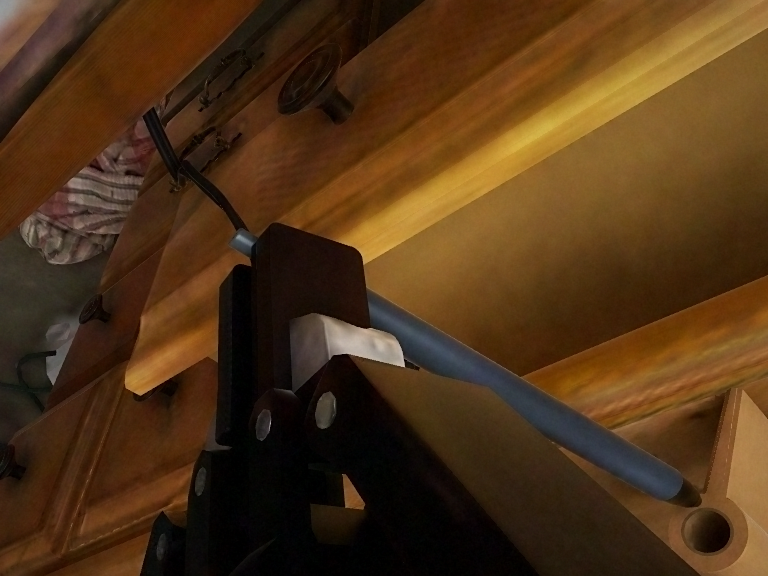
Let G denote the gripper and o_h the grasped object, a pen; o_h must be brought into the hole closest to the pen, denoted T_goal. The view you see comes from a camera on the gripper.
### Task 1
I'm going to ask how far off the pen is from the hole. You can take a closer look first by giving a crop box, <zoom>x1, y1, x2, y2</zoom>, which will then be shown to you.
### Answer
<zoom>580, 400, 740, 560</zoom>
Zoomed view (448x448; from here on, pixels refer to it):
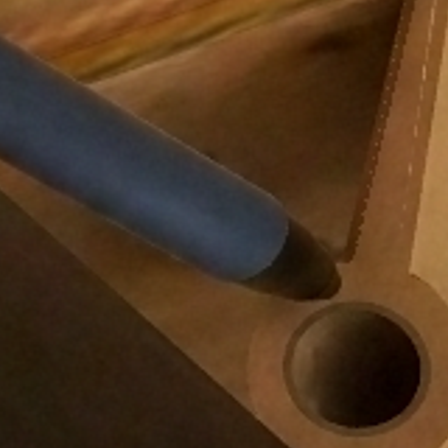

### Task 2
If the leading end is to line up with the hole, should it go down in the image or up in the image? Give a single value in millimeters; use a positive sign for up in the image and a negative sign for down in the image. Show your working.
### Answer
Leading end at (328, 285), hole at (355, 367)
Gap along the axis ≈ 3.1 mm
Pushed straight in, it lands at (342, 297)
Its miss has a component of 70.9 px up in the image
Scale that way ≈ 10.38 px/mm
Offset = 70.9 / 10.38 = 6.8 mm
So: -6.8

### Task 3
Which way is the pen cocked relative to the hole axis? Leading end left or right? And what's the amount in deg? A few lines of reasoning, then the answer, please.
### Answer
Leading end at (328, 285)
30 mm back along its center line: (109, 159)
If it were straight, that would be at (185, 157)
The difference has a component of 77.3 px left
At about 11.04 px/mm, that's 77.3 / 11.04 = 7.0 mm
Its rear end leans asin(7.0 / 30) = 13° that way, so its leading end points right
So: 13° right

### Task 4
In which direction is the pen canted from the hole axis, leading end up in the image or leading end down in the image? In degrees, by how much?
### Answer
6° down

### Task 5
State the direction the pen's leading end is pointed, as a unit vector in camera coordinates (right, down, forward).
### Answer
[0.81, 0.48, 0.34]

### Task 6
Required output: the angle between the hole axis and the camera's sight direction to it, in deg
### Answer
28

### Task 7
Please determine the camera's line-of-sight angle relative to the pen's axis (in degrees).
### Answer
42
